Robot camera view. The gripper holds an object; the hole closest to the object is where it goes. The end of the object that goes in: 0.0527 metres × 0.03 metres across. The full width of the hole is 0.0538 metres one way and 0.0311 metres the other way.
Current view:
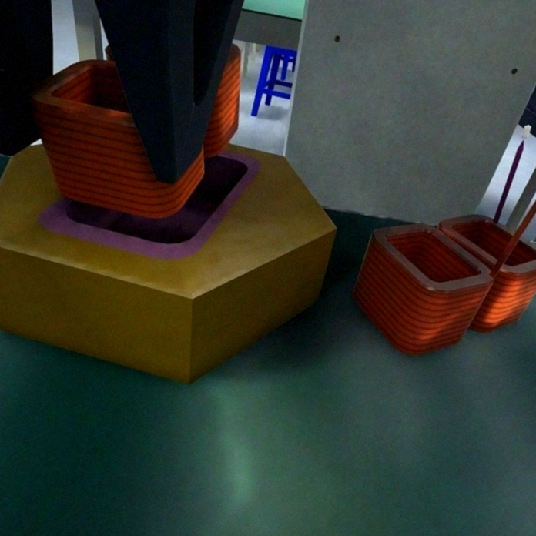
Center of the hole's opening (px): [170, 185]
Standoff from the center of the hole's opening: 7.4 mm
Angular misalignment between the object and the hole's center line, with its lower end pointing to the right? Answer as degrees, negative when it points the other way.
4
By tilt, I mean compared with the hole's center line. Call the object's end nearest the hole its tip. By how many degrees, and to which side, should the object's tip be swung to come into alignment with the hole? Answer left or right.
4 degrees, left
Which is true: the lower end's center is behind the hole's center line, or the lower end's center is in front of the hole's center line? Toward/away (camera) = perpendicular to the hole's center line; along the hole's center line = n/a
Behind
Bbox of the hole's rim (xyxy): [51, 142, 253, 249]
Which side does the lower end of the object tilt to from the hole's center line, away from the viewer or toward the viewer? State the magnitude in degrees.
9° away
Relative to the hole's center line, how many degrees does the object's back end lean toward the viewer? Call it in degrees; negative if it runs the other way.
9
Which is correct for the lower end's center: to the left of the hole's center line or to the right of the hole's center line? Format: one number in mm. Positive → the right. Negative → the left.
-2.6
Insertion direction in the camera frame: [-0.16, 0.80, 0.57]
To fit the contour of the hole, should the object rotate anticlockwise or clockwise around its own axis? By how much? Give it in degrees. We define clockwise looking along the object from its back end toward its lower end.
0°
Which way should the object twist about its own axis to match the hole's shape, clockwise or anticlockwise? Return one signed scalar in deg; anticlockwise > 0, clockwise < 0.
0
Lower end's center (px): [159, 152]
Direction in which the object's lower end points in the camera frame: [-0.12, 0.70, 0.70]
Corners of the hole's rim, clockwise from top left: [51, 215], [162, 142], [253, 164], [183, 249]
